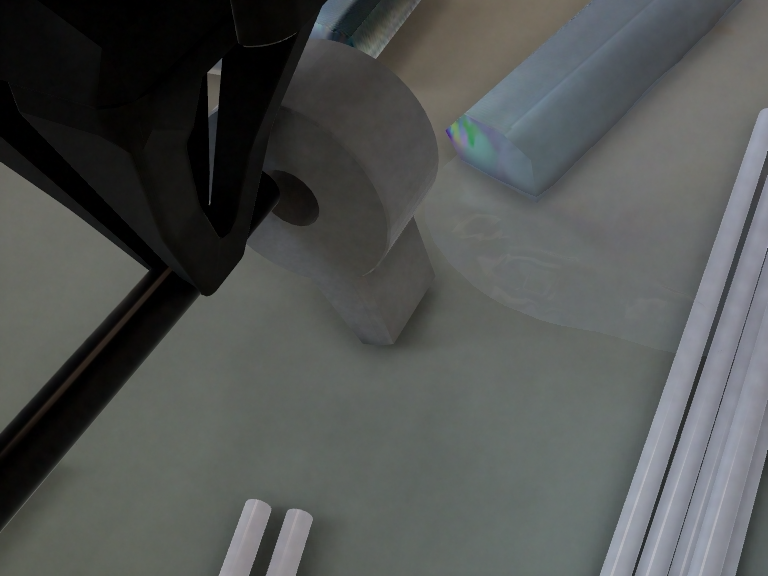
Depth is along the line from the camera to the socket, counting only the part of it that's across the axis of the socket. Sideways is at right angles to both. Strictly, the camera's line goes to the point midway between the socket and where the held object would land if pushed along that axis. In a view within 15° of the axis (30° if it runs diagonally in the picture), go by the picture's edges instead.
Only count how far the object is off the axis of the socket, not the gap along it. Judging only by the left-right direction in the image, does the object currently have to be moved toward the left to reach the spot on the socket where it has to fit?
No
